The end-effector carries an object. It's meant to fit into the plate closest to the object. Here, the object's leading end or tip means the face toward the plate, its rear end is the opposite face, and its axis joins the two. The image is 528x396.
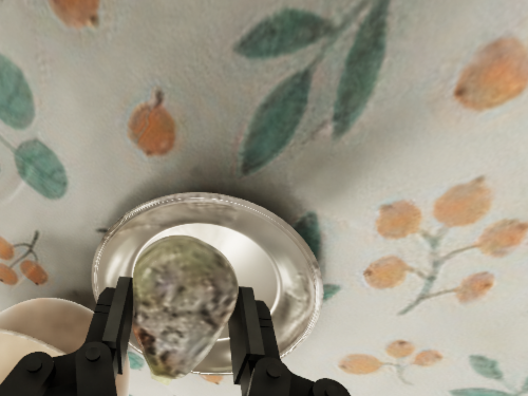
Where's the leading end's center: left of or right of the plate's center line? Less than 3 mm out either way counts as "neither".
Left

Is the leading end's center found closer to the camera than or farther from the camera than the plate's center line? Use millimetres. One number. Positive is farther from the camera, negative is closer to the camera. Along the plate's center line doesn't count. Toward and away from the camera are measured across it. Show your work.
Leading end at (181, 310), plate at (198, 303)
Gap along the axis ≈ 41.5 mm
Pushed straight in, it lands at (193, 263)
Its miss has a component of 38.1 px closer to the camera
Scale that way ≈ 1.32 px/mm
Offset = 38.1 / 1.32 = 28.9 mm
So: -28.9

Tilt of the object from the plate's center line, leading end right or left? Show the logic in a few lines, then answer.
Leading end at (181, 310)
10 mm back along its center line: (180, 325)
If it were straight, that would be at (177, 325)
The difference has a component of 3.2 px right
At about 2.21 px/mm, that's 3.2 / 2.21 = 1.4 mm
Its rear end leans asin(1.4 / 10) = 8° that way, so its leading end points left
So: Left
